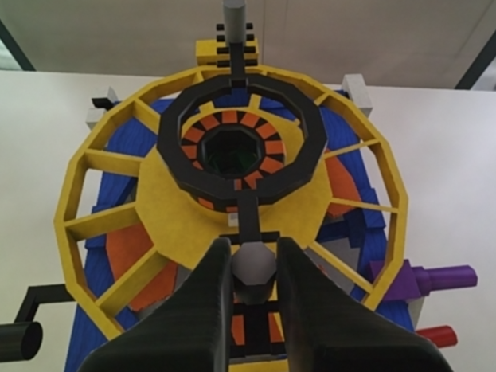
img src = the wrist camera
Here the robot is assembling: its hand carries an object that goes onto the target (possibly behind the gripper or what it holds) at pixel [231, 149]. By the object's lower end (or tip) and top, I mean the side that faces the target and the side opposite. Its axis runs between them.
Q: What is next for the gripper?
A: Tilt the object's top 4° toward the camera, pivoting on its lower end. Shift the object 6.5 mm left and 1.9 mm away from the camera. Then slide it straight on.
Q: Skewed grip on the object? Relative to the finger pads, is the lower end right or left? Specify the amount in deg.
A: 0°
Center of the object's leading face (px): (242,136)
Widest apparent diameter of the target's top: 107 px
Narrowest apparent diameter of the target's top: 87 px
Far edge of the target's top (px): (229,109)
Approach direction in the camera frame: [-0.01, 0.53, 0.85]
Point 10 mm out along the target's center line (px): (230,138)
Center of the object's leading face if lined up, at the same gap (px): (230,134)
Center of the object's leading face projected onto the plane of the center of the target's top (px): (242,151)
